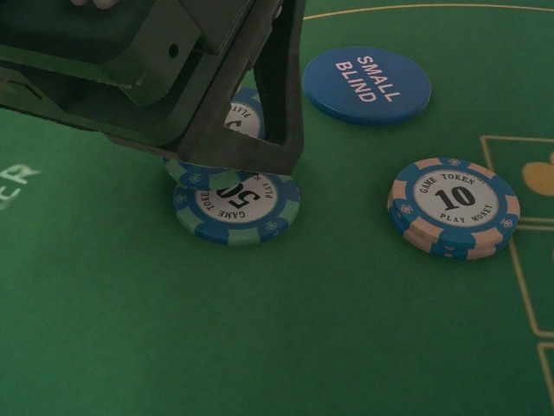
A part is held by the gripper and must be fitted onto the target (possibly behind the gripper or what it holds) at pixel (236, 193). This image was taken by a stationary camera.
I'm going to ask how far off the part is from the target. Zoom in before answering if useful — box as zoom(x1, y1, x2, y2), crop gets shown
zoom(120, 90, 360, 330)
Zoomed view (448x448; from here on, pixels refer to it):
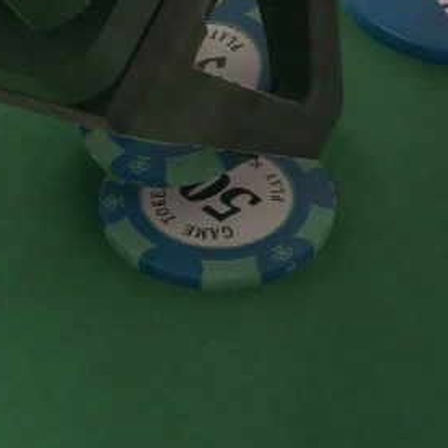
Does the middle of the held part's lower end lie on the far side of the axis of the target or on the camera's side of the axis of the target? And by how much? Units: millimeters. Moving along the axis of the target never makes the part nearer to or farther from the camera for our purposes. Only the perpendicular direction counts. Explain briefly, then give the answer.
Leading end at (194, 93), target at (217, 193)
Gap along the axis ≈ 12.8 mm
Pushed straight on, it lands at (194, 151)
Its miss has a component of 42.0 px away from the camera
Scale that way ≈ 3.86 px/mm
Offset = 42.0 / 3.86 = 10.9 mm
Answer: 10.9 mm to the far side
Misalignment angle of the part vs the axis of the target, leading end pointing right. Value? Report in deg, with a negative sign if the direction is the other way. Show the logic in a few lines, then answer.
Leading end at (194, 93)
10 mm back along its center line: (172, 54)
If it were straight, that would be at (193, 45)
The difference has a component of 21.3 px left
At about 6.18 px/mm, that's 21.3 / 6.18 = 3.4 mm
Its top leans asin(3.4 / 10) = 20° that way, so its leading end points right
Answer: 20
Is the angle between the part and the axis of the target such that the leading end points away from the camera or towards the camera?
away
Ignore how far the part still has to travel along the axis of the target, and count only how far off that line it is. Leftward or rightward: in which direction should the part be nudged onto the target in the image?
Rightward
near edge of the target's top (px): (218, 278)
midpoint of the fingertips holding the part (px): (201, 98)
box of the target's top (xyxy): [98, 119, 334, 278]
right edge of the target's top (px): (335, 193)
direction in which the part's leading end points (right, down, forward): [0.30, 0.56, 0.77]
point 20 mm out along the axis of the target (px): (217, 100)
